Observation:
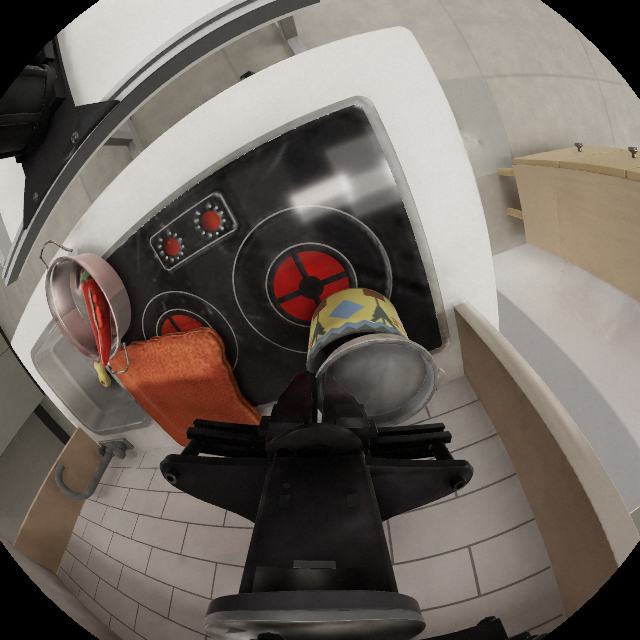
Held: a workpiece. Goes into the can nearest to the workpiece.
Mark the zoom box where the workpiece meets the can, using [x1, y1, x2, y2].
[260, 260, 500, 500]
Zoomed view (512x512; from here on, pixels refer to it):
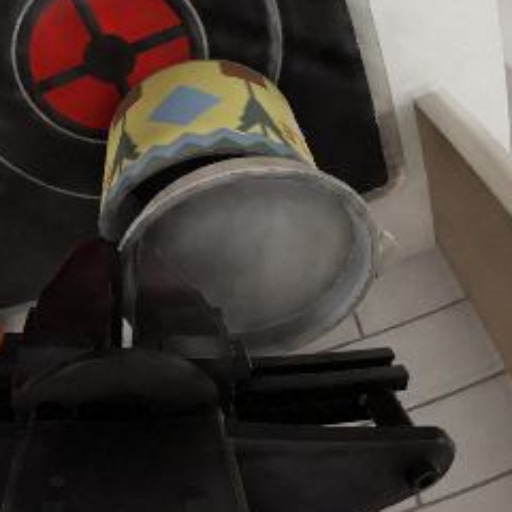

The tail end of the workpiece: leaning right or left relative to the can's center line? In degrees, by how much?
right, 1°

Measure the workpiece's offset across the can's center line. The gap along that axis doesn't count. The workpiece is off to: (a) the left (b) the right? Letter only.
b

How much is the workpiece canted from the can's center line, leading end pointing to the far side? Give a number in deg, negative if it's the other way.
0

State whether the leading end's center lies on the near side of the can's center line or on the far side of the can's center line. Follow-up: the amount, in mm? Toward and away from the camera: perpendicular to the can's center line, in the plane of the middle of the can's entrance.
near side, 2.9 mm

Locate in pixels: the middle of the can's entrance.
(218, 250)

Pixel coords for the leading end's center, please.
(244, 254)

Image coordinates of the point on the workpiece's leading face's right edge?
(356, 230)

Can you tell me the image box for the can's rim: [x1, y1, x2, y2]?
[105, 155, 328, 324]

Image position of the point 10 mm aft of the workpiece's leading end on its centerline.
(250, 282)

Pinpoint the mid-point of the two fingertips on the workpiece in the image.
(124, 283)

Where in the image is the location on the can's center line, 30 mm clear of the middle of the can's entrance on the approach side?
(230, 340)

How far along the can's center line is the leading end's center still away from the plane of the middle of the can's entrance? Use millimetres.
6.1 mm

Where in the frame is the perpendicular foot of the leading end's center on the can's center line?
(221, 266)

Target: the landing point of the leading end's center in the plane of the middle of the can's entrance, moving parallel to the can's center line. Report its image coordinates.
(241, 238)
